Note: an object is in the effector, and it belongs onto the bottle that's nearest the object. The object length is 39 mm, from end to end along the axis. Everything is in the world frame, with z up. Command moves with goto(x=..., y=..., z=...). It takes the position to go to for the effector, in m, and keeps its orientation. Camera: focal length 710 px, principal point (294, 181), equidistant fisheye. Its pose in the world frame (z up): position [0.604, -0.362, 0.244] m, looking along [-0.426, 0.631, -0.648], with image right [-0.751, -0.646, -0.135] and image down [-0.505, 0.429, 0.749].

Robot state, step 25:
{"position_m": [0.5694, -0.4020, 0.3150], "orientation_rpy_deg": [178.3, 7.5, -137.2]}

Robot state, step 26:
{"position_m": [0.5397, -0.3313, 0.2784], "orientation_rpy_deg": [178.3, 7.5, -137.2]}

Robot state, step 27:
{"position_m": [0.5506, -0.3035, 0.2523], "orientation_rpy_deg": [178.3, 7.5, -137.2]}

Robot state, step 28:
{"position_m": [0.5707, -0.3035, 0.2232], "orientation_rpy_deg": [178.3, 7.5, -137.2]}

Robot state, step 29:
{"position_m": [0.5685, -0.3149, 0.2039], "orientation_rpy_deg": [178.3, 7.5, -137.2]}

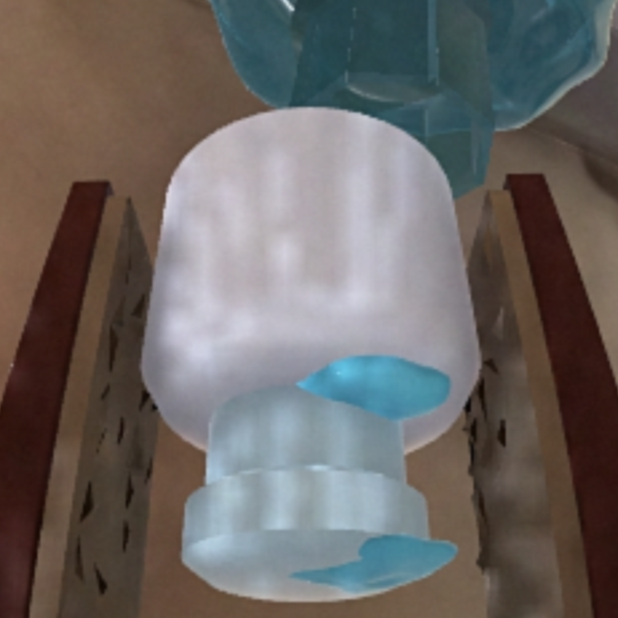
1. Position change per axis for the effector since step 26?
[0.0288, 0.0164, -0.0745]
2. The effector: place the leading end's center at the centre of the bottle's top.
goto(x=0.5620, y=-0.3199, z=0.1919)
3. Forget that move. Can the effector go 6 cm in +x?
goto(x=0.6285, y=-0.3149, z=0.2039)
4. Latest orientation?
[178.3, 7.5, -137.2]
